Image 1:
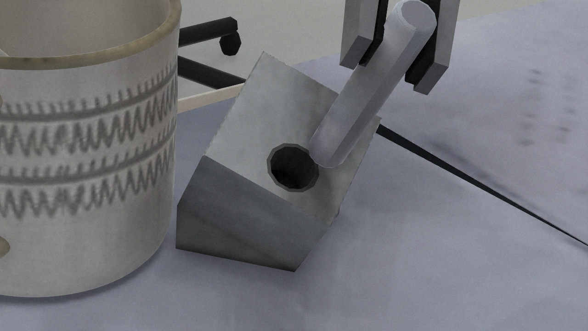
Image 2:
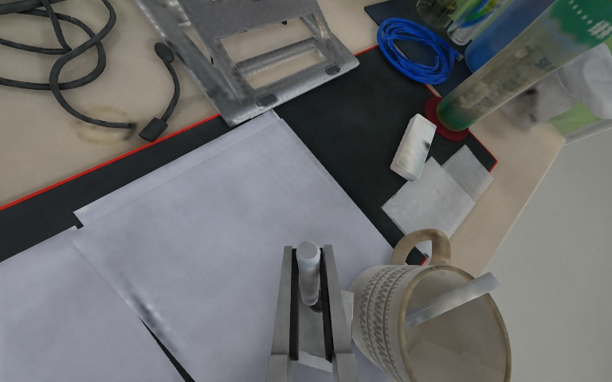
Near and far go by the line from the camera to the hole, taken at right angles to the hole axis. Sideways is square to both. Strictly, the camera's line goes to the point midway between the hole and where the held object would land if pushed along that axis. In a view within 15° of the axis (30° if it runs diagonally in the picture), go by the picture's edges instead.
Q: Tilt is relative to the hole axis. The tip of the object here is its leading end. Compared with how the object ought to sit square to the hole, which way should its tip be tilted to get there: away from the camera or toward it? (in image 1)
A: Away from the camera

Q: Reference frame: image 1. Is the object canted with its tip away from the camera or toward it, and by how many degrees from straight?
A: Tip toward the camera, 5°

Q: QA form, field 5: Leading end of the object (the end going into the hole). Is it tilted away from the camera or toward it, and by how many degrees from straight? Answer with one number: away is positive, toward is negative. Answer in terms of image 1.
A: -5°

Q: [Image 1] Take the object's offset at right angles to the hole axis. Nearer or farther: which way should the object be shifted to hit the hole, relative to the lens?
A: Nearer

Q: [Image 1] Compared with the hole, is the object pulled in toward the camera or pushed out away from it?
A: Pushed out

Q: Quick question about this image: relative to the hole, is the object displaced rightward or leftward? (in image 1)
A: It's displaced rightward.

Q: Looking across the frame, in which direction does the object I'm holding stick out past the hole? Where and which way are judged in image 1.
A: To the right.
